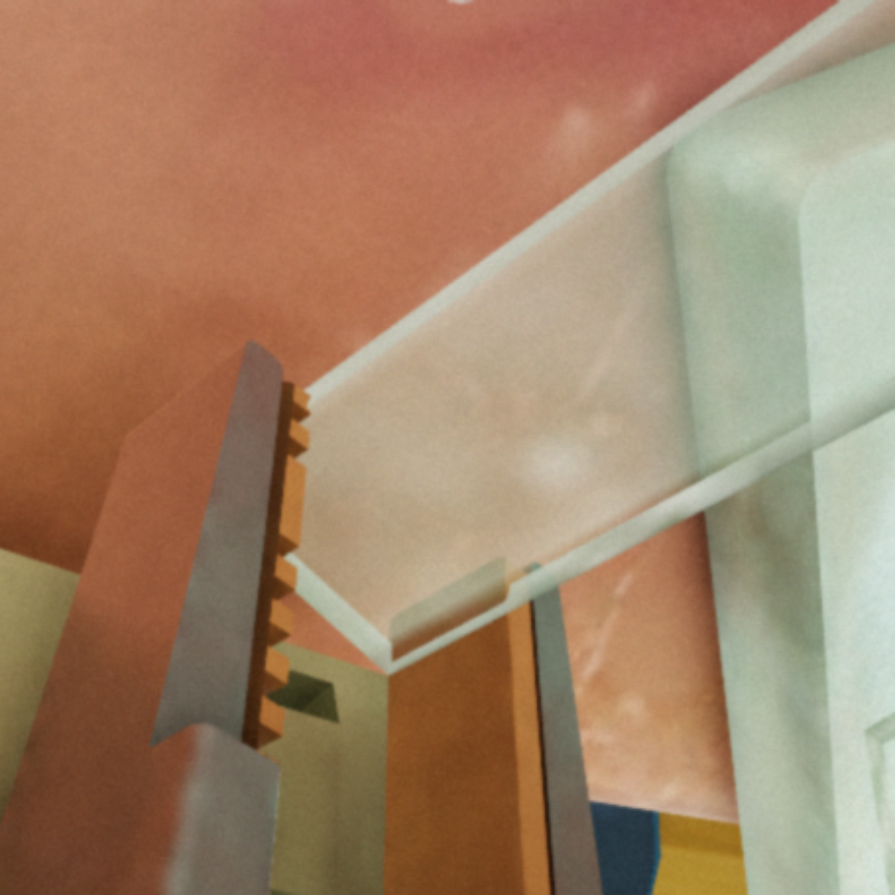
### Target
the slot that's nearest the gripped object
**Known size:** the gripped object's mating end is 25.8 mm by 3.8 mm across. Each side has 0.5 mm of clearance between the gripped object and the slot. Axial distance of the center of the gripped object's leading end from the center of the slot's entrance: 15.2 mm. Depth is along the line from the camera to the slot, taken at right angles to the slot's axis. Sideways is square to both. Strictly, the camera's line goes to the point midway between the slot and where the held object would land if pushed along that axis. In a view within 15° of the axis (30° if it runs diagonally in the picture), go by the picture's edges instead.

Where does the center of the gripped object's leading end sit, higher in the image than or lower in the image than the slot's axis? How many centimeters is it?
Higher, 0.21 cm
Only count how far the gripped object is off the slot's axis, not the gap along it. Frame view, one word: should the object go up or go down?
down
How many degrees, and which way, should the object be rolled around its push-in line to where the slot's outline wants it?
20.8° counterclockwise.
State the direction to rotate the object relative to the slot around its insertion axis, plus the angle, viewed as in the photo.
counterclockwise, 20.8°
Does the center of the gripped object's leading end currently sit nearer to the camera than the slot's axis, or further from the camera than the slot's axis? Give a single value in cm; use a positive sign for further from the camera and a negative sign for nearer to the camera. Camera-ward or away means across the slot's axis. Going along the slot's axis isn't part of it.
-0.18
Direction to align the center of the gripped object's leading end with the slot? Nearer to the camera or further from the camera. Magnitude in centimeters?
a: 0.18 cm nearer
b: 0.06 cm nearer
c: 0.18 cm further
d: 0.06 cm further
c
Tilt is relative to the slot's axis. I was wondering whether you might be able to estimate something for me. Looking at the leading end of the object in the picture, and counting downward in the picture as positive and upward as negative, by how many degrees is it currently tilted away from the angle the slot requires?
-9.4°
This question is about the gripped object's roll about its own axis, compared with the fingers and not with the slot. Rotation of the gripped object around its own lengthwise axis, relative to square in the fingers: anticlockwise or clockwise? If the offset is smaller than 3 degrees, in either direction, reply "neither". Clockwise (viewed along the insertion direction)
Clockwise
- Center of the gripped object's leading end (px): (295, 573)
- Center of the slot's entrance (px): (226, 669)
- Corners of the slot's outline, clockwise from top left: (104, 611), (333, 683), (339, 723), (105, 654)
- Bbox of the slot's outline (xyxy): [104, 611, 339, 723]
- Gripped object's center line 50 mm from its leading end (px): (802, 255)
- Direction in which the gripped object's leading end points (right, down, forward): [-0.68, 0.48, 0.56]
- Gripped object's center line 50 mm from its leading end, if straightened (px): (723, 163)
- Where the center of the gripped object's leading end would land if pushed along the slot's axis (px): (202, 662)
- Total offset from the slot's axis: 0.27 cm
